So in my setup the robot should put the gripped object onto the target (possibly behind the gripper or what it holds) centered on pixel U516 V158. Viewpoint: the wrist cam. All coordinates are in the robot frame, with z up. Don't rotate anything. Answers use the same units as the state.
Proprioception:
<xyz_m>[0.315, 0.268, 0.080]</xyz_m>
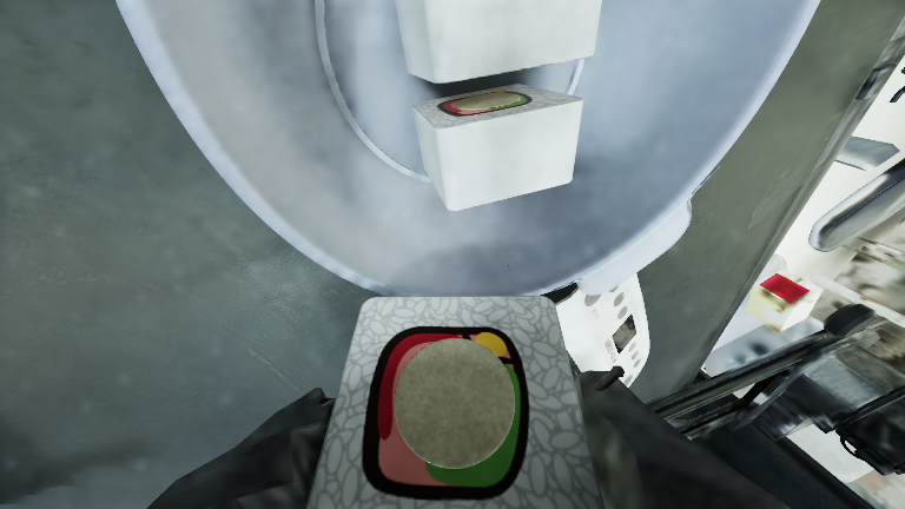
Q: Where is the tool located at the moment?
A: [0.315, 0.268, 0.080]

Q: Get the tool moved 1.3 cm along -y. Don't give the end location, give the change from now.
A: [0.000, -0.013, 0.000]
